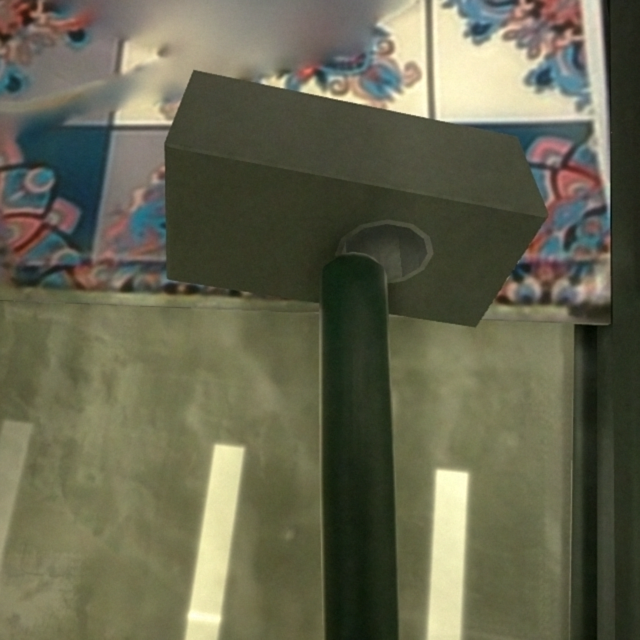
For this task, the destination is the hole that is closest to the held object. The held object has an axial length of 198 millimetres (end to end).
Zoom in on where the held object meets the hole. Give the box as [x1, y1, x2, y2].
[230, 210, 490, 470]
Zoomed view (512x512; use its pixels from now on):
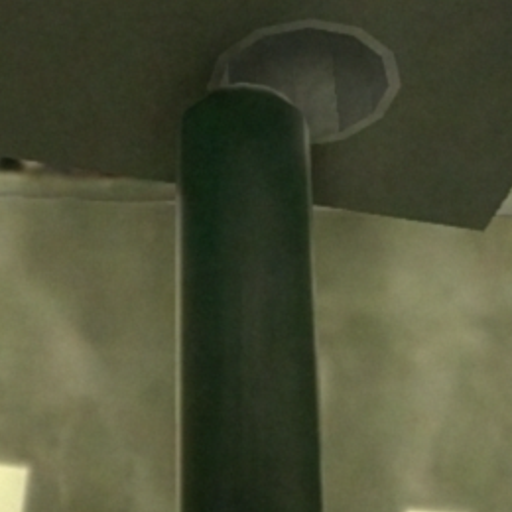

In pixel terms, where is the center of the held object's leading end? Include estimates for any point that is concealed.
(241, 102)

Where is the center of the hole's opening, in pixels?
(303, 86)

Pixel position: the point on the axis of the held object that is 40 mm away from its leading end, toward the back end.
(249, 474)

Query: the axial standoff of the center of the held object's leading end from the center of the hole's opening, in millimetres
2 mm

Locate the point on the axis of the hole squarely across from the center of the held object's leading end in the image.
(304, 98)

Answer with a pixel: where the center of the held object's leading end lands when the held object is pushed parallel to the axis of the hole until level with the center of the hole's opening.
(241, 90)

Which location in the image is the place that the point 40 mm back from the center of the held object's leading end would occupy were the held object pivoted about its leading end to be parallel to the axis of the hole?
(248, 443)

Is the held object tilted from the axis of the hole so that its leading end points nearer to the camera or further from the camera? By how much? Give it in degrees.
Nearer, 8 deg

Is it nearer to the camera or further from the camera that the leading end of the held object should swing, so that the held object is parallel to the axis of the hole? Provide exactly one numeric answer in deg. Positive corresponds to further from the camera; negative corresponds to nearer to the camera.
8
